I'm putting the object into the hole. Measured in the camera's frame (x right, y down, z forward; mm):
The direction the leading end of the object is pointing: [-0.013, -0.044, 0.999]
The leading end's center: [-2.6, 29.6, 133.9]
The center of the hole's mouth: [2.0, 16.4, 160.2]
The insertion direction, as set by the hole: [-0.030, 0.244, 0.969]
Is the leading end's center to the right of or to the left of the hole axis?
Left
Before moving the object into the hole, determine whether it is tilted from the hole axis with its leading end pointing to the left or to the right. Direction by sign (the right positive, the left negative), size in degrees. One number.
1
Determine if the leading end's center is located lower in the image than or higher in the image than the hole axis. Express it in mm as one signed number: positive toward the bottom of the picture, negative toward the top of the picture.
19.2
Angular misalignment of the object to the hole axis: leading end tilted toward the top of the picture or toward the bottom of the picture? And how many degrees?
Up, 17 degrees
